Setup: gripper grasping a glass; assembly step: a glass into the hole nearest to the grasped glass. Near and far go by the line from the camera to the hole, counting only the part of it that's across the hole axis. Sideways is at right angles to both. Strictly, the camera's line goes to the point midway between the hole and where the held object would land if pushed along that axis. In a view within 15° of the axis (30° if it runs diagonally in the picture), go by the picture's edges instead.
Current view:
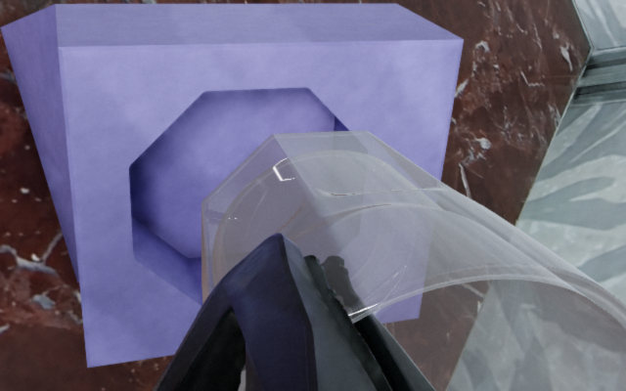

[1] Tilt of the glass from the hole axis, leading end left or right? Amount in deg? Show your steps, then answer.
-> Leading end at (311, 233)
30 mm back along its center line: (343, 291)
If it were straight, that would be at (349, 293)
The difference has a component of 4.0 px left
At about 4.12 px/mm, that's 4.0 / 4.12 = 1.0 mm
Its rear end leans asin(1.0 / 30) = 2° that way, so its leading end points right
Answer: 2° right
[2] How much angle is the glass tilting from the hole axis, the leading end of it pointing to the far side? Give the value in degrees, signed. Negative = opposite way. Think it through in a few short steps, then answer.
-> If it were straight, the glass would be seen about 35° from end-on
It's seen about 32° from end-on
Its rear end leans 35 - 32 = 3° to the near side, so its leading end points to the far side
Answer: 3
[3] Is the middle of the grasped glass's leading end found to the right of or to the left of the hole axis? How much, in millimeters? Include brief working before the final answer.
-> Leading end at (311, 233), hole at (253, 203)
Gap along the axis ≈ 18.5 mm
Pushed straight in, it lands at (292, 203)
Its miss has a component of 33.4 px right
Scale that way ≈ 3.37 px/mm
Offset = 33.4 / 3.37 = 9.9 mm
Answer: 9.9 mm right
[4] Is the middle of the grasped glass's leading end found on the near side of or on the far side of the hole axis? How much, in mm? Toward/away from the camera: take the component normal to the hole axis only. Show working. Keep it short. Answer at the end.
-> Leading end at (311, 233), hole at (253, 203)
Gap along the axis ≈ 18.5 mm
Pushed straight in, it lands at (292, 203)
Its miss has a component of 20.1 px to the far side
Scale that way ≈ 2.87 px/mm
Offset = 20.1 / 2.87 = 7.0 mm
Answer: 7.0 mm to the far side
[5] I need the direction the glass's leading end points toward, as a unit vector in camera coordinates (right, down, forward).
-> [-0.26, -0.42, 0.87]
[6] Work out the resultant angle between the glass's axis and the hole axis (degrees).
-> 4
